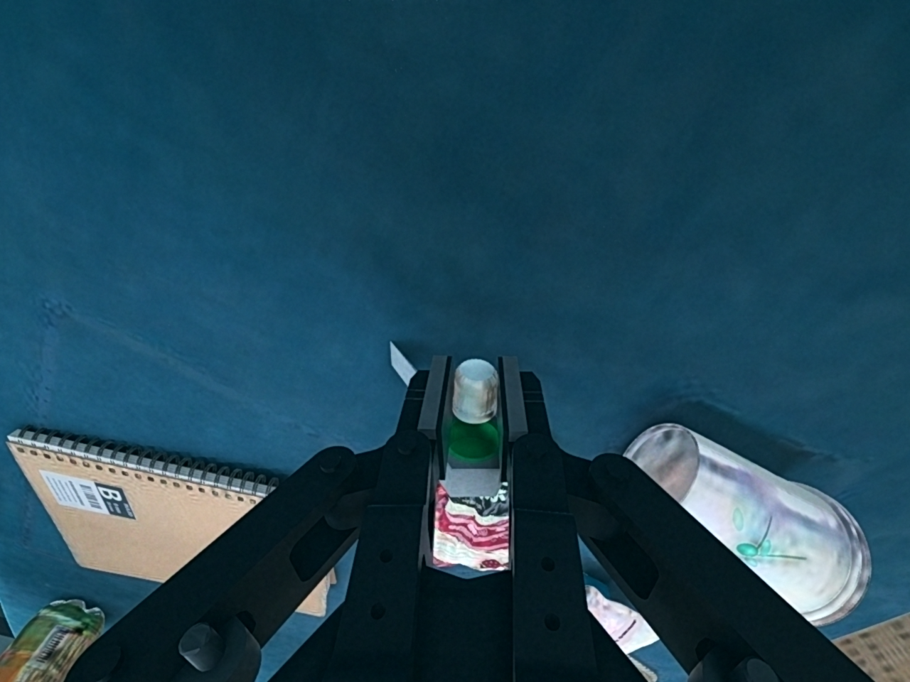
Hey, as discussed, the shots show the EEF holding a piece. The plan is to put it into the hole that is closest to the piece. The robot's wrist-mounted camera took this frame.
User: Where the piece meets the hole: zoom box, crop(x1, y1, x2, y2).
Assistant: crop(420, 350, 550, 480)
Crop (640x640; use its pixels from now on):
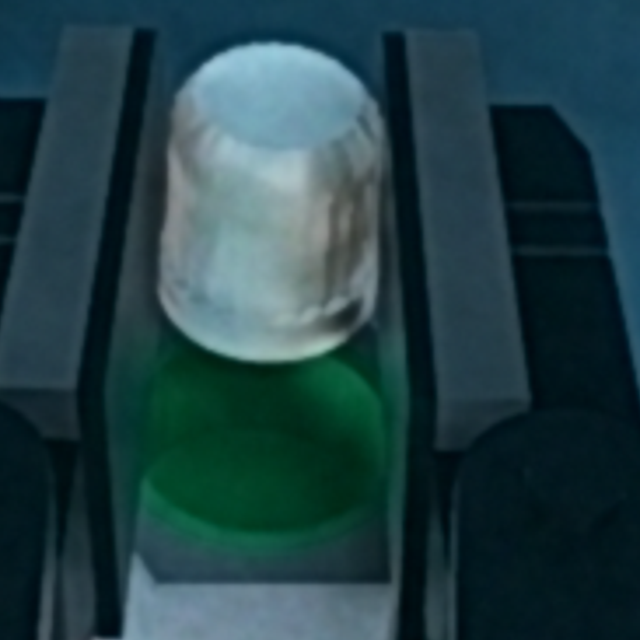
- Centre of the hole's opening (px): [260, 430]
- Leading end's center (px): [267, 283]
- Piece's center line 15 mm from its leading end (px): [277, 125]
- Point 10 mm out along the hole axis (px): [269, 335]
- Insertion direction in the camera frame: [-0.04, 0.84, 0.55]
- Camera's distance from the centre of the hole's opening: 15.0 cm
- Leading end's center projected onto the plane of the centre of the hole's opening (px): [256, 409]
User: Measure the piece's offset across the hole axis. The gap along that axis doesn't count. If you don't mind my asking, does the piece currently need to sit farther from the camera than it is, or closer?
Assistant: closer
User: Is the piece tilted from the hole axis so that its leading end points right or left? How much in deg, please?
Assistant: Right, 1°
